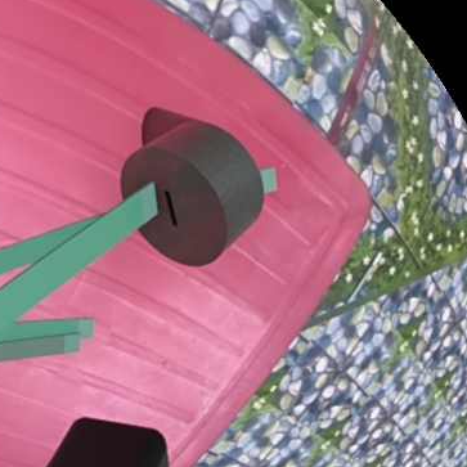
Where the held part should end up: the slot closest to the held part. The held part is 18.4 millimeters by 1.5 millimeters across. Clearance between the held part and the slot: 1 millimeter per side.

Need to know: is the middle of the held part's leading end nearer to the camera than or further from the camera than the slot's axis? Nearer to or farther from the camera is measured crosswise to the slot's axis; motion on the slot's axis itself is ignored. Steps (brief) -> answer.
Leading end at [154, 197], slot at [171, 208]
Gap along the axis ≈ 8.4 mm
Pushed straight in, it lands at [162, 192]
Its miss has a component of 3.4 px nearer to the camera
Scale that way ≈ 1.28 px/mm
Offset = 3.4 / 1.28 = 2.7 mm
Answer: nearer
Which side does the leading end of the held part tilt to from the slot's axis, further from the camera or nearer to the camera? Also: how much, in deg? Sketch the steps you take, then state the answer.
If it were straight, the held part would be seen about 44° from end-on
It's seen about 43° from end-on
Its tail end leans 44 - 43 = 1° nearer to the camera, so its leading end points further from the camera
Answer: 1 degree further
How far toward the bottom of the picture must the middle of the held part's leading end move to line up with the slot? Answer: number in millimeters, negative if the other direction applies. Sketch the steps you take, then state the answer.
Leading end at [154, 197], slot at [171, 208]
Gap along the axis ≈ 8.4 mm
Pushed straight in, it lands at [162, 192]
Its miss has a component of 18.5 px toward the top of the picture
Scale that way ≈ 1.98 px/mm
Offset = 18.5 / 1.98 = 9.3 mm
Answer: 9.3
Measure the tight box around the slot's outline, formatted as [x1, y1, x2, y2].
[164, 190, 178, 226]
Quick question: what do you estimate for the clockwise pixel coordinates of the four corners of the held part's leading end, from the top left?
[151, 181], [153, 182], [157, 213], [155, 213]
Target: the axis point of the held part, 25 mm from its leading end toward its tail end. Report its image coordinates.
[128, 216]
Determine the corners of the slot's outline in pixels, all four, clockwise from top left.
[164, 190], [169, 191], [178, 226], [172, 225]
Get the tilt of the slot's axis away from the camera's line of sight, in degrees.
43
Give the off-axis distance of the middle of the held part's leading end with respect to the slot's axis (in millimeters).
9.7
